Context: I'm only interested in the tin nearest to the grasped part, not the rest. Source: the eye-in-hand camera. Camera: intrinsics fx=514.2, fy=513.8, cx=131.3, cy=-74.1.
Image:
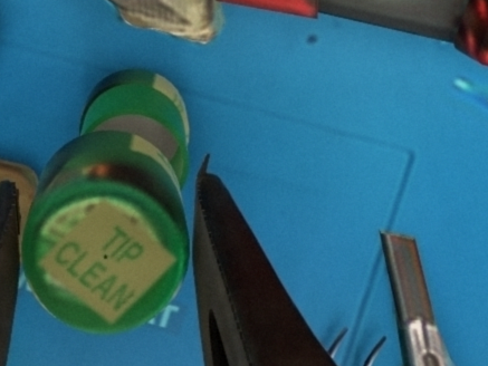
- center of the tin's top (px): [131, 163]
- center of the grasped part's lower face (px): [108, 202]
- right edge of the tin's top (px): [189, 169]
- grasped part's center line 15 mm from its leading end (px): [105, 249]
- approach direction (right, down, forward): [0.04, -0.11, 0.99]
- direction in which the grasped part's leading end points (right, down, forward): [-0.02, -0.01, 1.00]
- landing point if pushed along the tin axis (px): [113, 165]
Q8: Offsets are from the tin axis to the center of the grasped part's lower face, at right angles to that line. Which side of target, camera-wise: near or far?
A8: Far.
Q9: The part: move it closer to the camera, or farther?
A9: Closer
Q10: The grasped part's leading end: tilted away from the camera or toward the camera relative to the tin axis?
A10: away
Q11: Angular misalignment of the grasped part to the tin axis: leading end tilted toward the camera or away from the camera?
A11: away
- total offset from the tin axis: 0.43 cm
